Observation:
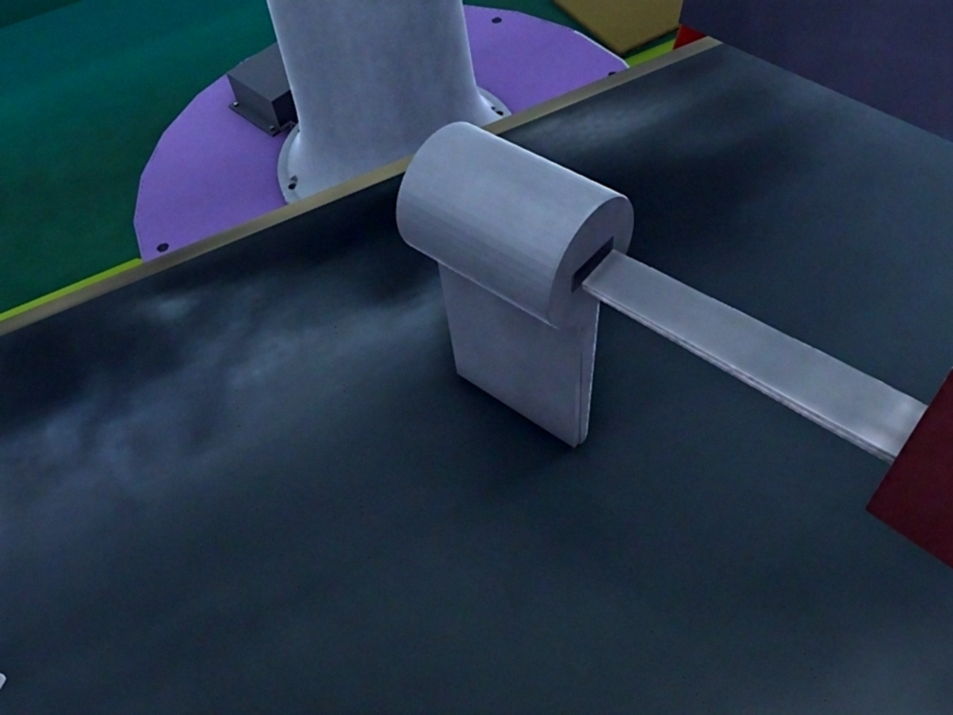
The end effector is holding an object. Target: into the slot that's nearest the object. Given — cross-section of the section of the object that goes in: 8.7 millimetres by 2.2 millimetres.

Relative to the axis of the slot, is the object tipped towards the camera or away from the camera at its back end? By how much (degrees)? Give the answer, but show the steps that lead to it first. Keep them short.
If it were straight, the object would be seen about 67° from end-on
It's seen about 63° from end-on
Its back end leans 67 - 63 = 4° towards the camera, so its leading end points away from the camera
So: 4° towards
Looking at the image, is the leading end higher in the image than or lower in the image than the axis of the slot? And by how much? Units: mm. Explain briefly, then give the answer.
Leading end at (598, 269), slot at (592, 264)
Gap along the axis ≈ 1.5 mm
Pushed straight in, it lands at (590, 265)
Its miss has a component of 1.9 px down in the image
Scale that way ≈ 6.23 px/mm
Offset = 1.9 / 6.23 = 0.3 mm
So: 0.3 mm lower
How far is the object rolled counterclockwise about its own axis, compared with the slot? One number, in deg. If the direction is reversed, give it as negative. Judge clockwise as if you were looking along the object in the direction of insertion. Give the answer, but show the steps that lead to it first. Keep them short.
Across its leading end, its midline runs from (581, 287) to (614, 252)
Matched to the slot, that would run from (581, 283) to (614, 255)
So it's rolled about 11° counterclockwise
So: +11
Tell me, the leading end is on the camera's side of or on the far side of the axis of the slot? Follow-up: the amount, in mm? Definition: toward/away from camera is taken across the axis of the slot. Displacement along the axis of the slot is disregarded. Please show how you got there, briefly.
Leading end at (598, 269), slot at (592, 264)
Gap along the axis ≈ 1.5 mm
Pushed straight in, it lands at (590, 265)
Its miss has a component of 1.2 px towards the camera
Scale that way ≈ 2.41 px/mm
Offset = 1.2 / 2.41 = 0.5 mm
So: 0.5 mm to the camera's side
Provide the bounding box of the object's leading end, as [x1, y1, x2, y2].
[581, 248, 615, 290]
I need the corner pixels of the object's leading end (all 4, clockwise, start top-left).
(613, 248), (615, 255), (582, 290), (581, 283)
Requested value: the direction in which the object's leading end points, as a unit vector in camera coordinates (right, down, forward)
[-0.71, -0.48, 0.52]
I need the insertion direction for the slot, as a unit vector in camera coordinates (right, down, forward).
[-0.76, -0.47, 0.45]
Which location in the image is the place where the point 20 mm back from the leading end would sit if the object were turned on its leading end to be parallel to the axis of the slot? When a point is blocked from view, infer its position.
(707, 325)
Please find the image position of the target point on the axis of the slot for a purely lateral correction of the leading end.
(600, 268)
